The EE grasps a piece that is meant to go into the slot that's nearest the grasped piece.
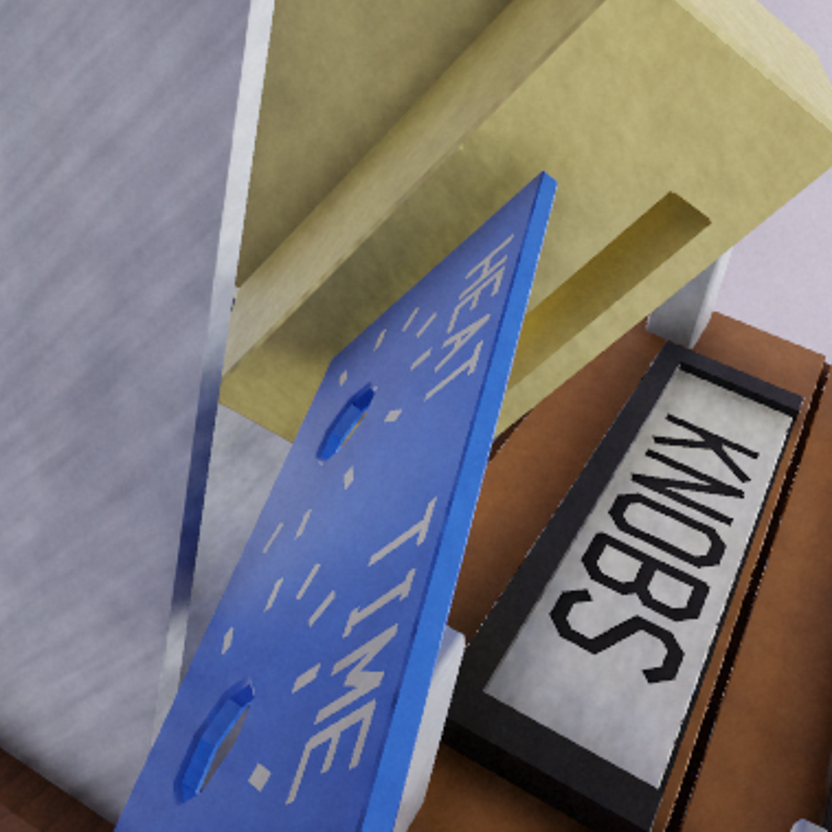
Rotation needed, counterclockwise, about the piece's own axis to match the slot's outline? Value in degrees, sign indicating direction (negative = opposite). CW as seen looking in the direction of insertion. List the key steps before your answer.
Across its leading end, its midline runs from [429, 271] to [444, 283]
Matched to the slot, that would run from [429, 271] to [444, 283]
So it's rolled about 0°
So: 0
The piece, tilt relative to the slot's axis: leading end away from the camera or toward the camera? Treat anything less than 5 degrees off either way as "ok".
ok
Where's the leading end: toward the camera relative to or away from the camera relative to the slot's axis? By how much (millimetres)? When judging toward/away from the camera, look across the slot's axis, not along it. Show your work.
Leading end at [436, 277], slot at [559, 318]
Gap along the axis ≈ 3.2 mm
Pushed straight in, it lands at [438, 263]
Its miss has a component of 50.8 px toward the camera
Scale that way ≈ 4.87 px/mm
Offset = 50.8 / 4.87 = 10.4 mm
So: 10.4 mm toward
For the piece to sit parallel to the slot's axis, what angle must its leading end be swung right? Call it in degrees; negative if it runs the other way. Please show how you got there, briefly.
Leading end at [436, 277]
50 mm back along its center line: [334, 548]
If it were straight, that would be at [406, 565]
The difference has a component of 72.1 px left
At about 8.86 px/mm, that's 72.1 / 8.86 = 8.1 mm
Its back end leans asin(8.1 / 50) = 9° that way, so its leading end points right
So: -9
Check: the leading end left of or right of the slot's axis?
left
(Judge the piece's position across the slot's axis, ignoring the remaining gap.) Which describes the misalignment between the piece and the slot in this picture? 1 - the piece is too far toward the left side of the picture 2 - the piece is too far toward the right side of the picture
1
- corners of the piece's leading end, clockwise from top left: [331, 358], [543, 168], [559, 182], [345, 369]
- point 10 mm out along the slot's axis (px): [561, 363]
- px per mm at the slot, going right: 6.3
